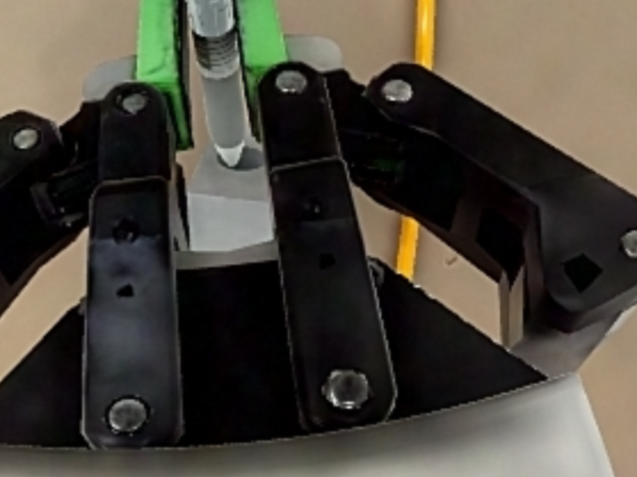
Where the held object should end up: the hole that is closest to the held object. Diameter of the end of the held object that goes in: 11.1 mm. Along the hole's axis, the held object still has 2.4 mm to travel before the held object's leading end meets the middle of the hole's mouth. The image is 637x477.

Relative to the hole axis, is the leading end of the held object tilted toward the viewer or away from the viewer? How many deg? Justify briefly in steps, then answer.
If it were straight, the held object would be seen about 60° from end-on
It's seen about 30° from end-on
Its back end leans 60 - 30 = 30° toward the viewer, so its leading end points away from the viewer
=> Away, 30°
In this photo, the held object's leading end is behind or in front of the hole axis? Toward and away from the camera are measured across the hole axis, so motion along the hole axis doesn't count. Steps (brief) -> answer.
Leading end at (232, 161), hole at (241, 158)
Gap along the axis ≈ 2.4 mm
Pushed straight in, it lands at (231, 168)
Its miss has a component of 10.6 px toward the viewer
Scale that way ≈ 1.56 px/mm
Offset = 10.6 / 1.56 = 6.8 mm
=> In front
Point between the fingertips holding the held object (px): (210, 4)
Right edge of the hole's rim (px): (266, 158)
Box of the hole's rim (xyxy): [216, 146, 266, 170]
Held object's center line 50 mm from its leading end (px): (218, 63)
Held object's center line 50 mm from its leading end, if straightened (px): (238, 8)
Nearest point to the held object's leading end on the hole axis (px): (241, 151)
